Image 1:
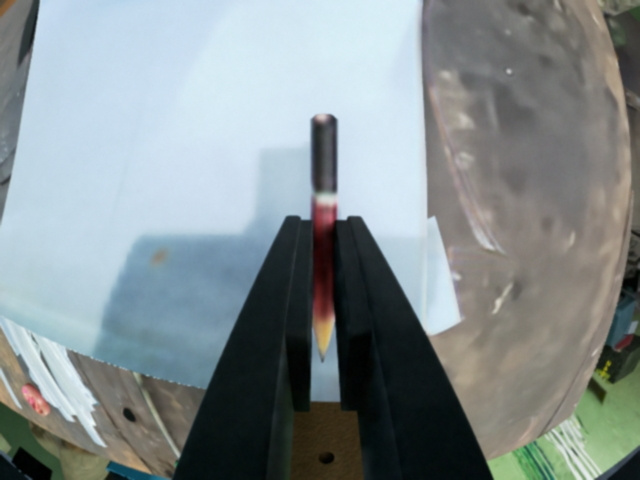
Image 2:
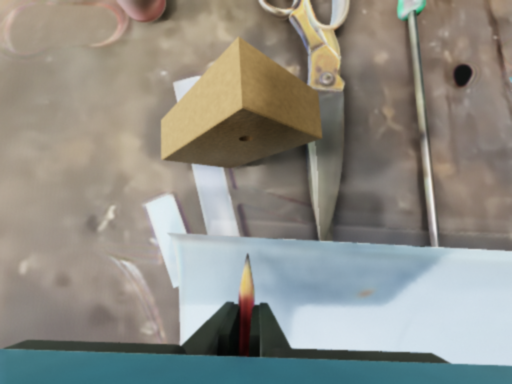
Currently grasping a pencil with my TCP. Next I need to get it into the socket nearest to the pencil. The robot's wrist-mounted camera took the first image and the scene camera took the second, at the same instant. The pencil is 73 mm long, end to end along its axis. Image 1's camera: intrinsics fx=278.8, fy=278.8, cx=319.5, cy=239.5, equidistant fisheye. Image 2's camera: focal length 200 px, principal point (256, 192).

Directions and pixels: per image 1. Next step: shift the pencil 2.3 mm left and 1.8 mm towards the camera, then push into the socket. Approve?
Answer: Not yet. Swing the pencil's tail end 5° left, pivoting on its leading end. Then make that move, and guide it straight in.
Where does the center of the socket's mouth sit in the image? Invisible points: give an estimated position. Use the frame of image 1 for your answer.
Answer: (326, 457)
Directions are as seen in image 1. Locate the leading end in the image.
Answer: (322, 362)
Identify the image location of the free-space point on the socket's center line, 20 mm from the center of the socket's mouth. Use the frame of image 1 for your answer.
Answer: (323, 431)
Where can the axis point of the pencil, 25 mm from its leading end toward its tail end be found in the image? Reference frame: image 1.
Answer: (323, 291)
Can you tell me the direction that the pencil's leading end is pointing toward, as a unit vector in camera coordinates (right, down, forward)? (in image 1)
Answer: [-0.01, 0.98, 0.21]
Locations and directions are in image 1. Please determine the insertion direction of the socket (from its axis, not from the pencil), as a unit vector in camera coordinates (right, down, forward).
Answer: [0.08, 0.97, 0.22]
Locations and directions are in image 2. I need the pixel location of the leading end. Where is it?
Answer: (247, 253)
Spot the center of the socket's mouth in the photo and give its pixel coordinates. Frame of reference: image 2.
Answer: (246, 138)
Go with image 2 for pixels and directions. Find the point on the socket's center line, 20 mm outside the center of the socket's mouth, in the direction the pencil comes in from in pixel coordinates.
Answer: (248, 180)
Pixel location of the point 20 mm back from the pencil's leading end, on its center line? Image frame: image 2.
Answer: (246, 298)
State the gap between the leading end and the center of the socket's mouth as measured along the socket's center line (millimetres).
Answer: 53.8
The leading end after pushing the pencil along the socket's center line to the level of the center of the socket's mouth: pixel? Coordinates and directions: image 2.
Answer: (241, 140)
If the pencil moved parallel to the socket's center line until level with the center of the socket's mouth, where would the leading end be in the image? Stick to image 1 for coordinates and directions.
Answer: (331, 454)
